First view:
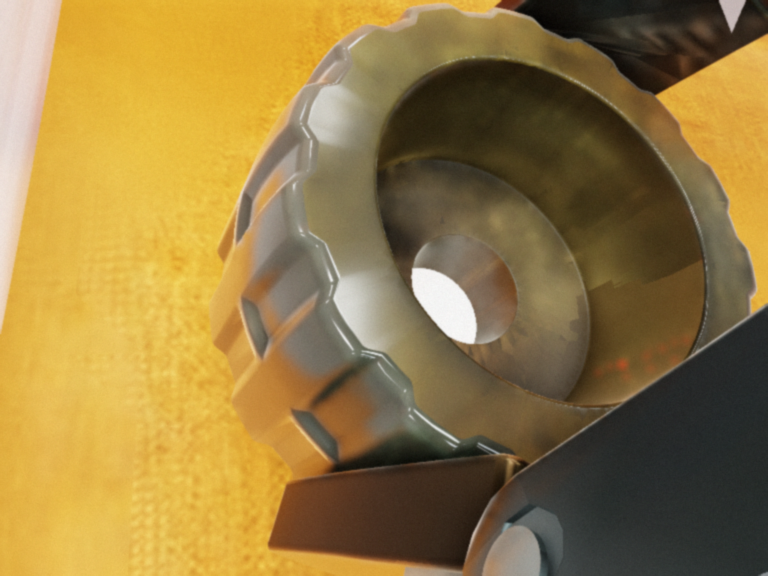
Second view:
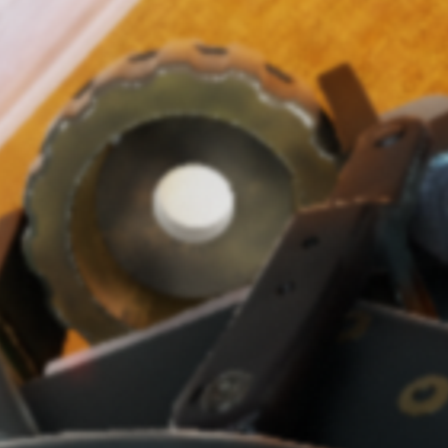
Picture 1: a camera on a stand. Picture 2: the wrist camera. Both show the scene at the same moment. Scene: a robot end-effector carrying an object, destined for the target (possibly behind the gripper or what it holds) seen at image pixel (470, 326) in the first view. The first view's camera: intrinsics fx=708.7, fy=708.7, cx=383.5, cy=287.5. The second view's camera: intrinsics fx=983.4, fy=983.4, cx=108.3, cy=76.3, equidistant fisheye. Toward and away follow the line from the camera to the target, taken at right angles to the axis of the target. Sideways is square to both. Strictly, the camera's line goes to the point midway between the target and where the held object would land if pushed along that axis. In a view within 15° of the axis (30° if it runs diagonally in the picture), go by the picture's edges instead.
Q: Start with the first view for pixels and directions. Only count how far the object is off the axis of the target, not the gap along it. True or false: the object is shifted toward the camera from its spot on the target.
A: True
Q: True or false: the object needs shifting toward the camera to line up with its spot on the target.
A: False
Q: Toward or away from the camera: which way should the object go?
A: Away from the camera
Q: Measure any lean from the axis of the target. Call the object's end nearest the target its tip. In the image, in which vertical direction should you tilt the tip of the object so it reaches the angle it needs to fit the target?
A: Down
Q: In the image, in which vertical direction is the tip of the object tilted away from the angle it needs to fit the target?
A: Up
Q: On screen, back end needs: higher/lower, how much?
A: Higher, 1.7°
